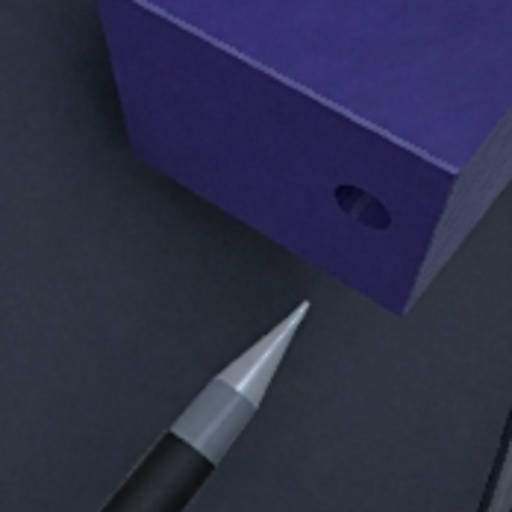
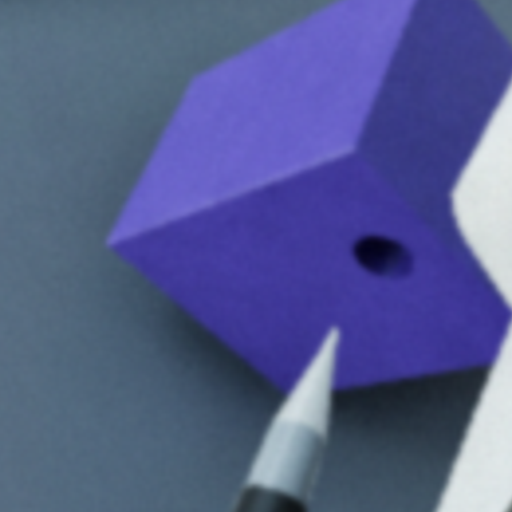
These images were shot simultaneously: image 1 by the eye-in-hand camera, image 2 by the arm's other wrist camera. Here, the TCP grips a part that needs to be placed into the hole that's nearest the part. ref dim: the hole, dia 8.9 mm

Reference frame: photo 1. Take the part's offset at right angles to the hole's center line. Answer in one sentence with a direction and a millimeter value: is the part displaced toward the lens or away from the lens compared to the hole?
It is displaced 6.4 mm toward the lens.

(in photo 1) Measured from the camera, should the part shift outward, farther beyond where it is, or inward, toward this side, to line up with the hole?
Outward

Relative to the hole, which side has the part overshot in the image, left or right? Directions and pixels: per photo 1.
Right

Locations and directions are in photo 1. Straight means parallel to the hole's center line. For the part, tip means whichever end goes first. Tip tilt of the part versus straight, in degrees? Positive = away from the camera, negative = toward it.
-2°

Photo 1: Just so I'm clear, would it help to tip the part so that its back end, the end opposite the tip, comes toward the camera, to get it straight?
Yes

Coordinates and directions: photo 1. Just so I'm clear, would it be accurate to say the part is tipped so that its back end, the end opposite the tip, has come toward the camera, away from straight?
No
